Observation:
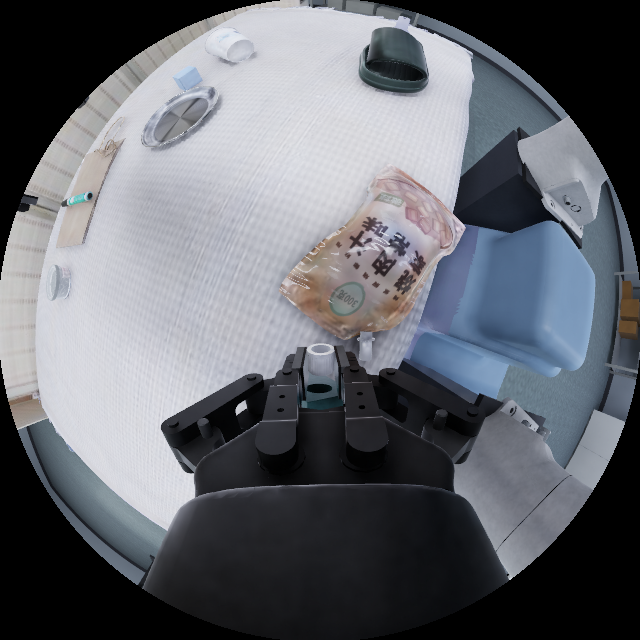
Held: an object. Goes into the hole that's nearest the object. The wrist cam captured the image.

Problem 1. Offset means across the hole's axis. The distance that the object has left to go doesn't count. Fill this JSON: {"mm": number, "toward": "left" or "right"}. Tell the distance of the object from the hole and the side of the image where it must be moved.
{"mm": 1.7, "toward": "left"}

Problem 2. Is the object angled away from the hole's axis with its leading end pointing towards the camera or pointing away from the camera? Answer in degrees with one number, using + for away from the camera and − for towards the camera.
14

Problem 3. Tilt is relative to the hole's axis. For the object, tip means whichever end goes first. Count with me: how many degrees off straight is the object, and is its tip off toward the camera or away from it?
14 degrees, away from the camera.
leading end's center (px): (321, 369)
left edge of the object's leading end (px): (307, 369)
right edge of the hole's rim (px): (332, 388)
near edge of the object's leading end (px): (321, 376)
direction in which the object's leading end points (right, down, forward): [0.01, 0.96, 0.29]
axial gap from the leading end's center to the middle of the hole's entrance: 14.2 mm
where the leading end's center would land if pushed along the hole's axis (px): (321, 388)
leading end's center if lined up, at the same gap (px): (318, 369)
